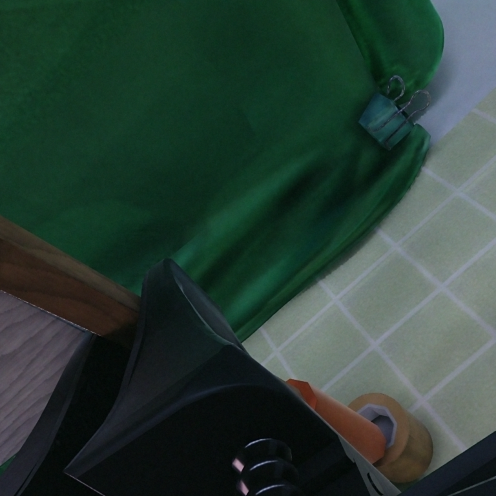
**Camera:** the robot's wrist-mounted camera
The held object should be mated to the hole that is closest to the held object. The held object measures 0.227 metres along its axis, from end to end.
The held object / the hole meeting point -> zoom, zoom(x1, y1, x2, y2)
zoom(310, 356, 450, 496)
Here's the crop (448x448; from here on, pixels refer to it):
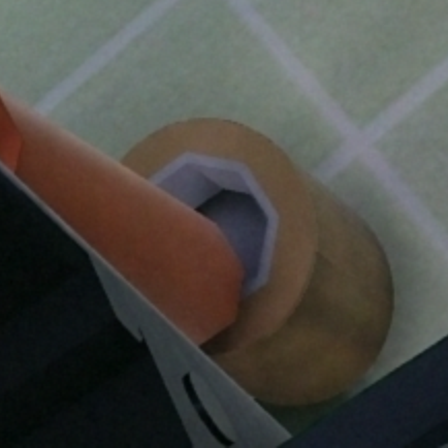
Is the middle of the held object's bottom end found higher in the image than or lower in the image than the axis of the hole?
Lower
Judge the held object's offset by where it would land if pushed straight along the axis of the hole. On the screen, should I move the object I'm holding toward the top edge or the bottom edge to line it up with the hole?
top
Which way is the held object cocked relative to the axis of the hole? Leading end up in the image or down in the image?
Up
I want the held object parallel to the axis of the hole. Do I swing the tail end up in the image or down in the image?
Up
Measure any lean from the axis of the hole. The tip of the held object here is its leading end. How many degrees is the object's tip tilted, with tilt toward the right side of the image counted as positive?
-3°
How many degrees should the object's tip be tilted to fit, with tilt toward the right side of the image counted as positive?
3°
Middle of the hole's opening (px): (199, 233)
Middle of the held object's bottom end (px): (181, 280)
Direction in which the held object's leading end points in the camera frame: [0.49, 0.44, 0.75]
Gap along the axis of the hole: 3.9 mm
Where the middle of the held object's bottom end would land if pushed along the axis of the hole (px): (192, 286)
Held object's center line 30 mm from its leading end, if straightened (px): (86, 222)
